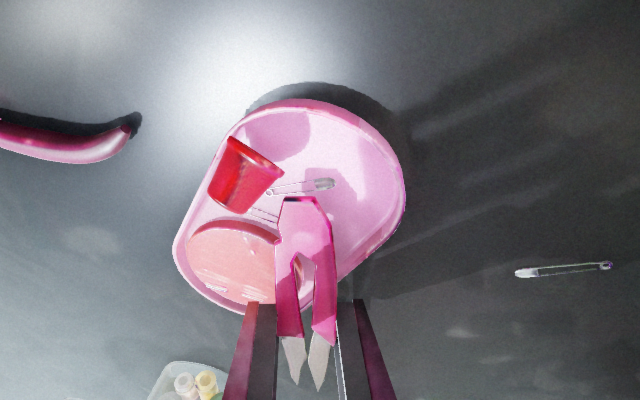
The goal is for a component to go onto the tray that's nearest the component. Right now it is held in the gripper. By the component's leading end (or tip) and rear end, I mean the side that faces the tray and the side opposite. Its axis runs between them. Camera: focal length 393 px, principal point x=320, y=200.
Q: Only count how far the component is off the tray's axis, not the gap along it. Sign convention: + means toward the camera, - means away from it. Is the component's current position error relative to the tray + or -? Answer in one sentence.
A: The error is -.

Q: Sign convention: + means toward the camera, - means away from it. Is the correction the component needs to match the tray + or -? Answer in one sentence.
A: The correction is +.

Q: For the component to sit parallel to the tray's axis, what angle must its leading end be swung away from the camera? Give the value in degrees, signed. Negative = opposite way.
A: -13

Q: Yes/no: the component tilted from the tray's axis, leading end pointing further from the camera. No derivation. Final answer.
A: yes

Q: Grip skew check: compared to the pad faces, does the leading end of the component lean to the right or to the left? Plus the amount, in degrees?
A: Unclear from this view: somewhere between 10 degrees left and 21 degrees right. I'd look again from closer, or from another side.
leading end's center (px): x=307, y=304
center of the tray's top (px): x=270, y=240
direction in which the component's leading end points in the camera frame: [0.18, -0.47, 0.87]
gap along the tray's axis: 12 mm
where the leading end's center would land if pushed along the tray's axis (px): x=314, y=280
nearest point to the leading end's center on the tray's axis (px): x=260, y=264
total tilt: 13 degrees
